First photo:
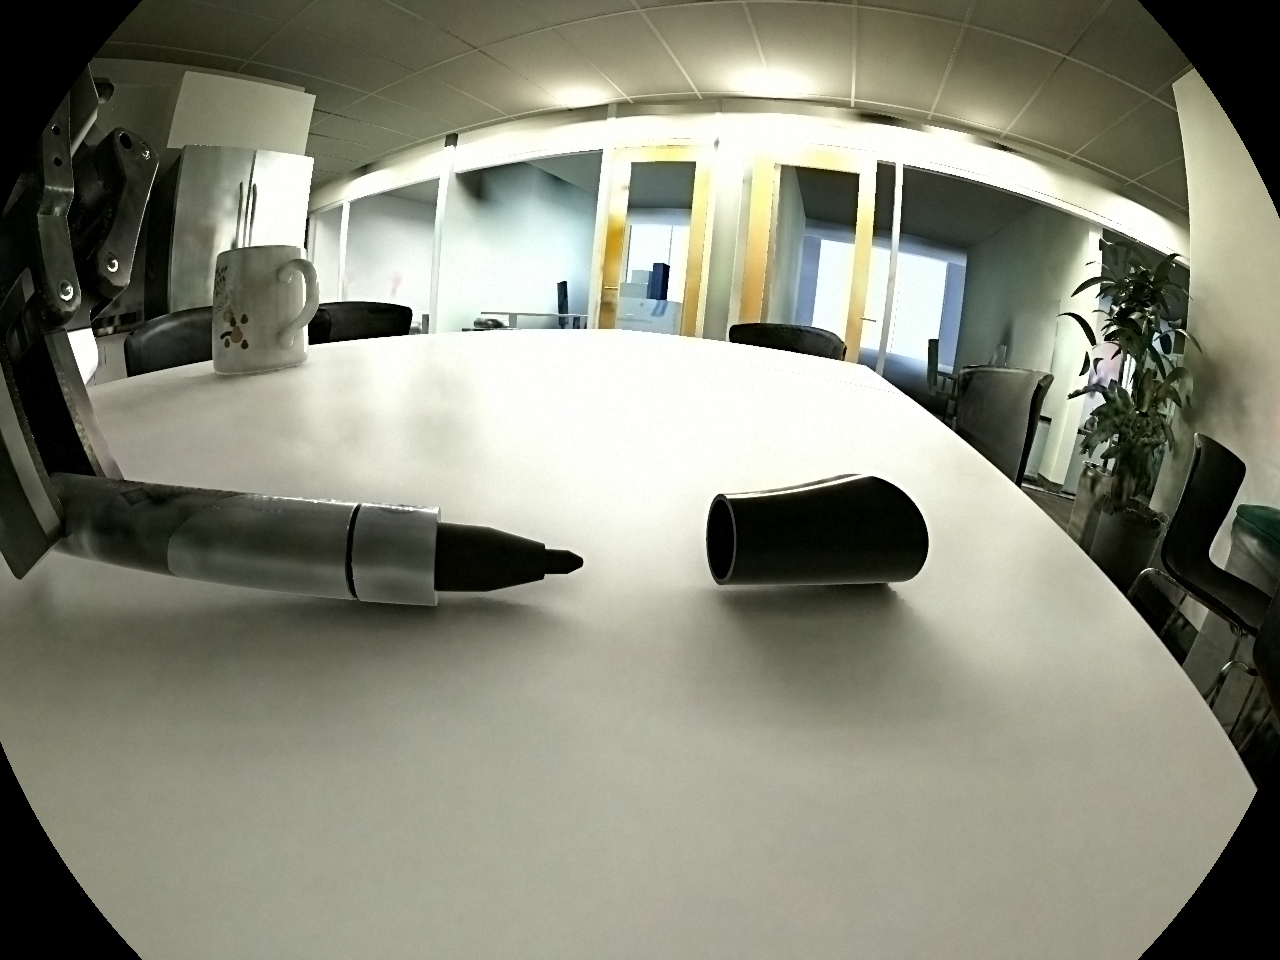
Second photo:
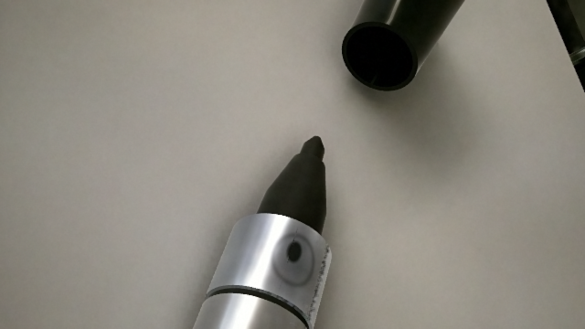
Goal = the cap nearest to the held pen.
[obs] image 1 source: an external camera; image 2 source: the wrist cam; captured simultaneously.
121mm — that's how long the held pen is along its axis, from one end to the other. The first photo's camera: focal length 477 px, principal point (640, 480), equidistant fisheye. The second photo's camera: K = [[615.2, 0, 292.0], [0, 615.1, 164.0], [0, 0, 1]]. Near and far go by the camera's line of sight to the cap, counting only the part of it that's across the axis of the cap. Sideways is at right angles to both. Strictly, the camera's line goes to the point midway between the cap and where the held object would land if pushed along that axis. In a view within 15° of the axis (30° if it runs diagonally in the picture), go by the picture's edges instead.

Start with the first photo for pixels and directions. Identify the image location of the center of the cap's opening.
(720, 539)
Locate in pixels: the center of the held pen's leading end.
(583, 562)
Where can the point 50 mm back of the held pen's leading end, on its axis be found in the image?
(284, 544)
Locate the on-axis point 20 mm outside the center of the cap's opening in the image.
(601, 540)
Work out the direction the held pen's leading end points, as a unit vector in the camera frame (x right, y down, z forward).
[0.94, 0.07, 0.34]
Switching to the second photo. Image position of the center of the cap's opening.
(378, 57)
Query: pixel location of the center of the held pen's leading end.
(317, 137)
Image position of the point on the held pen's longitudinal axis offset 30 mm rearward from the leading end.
(269, 281)
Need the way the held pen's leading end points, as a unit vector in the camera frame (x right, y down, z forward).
[0.25, -0.71, 0.65]
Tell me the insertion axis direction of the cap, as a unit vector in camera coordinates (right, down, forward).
[0.43, -0.65, 0.63]
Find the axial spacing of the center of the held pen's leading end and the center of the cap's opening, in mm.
22.9 mm
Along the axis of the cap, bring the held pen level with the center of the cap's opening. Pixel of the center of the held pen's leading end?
(364, 66)
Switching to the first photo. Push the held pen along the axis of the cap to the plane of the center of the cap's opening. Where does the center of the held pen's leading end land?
(716, 560)
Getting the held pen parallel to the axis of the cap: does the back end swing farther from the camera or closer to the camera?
Farther
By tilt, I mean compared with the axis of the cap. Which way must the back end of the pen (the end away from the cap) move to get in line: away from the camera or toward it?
Away from the camera
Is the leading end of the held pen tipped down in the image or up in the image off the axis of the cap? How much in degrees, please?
Down, 1 degree
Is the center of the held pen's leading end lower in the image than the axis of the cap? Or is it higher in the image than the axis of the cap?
Lower
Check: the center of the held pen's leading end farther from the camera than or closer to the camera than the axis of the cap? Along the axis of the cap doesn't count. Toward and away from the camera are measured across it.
Farther
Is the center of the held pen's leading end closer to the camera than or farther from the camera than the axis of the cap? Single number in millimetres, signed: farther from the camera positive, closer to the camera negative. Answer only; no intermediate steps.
1.9
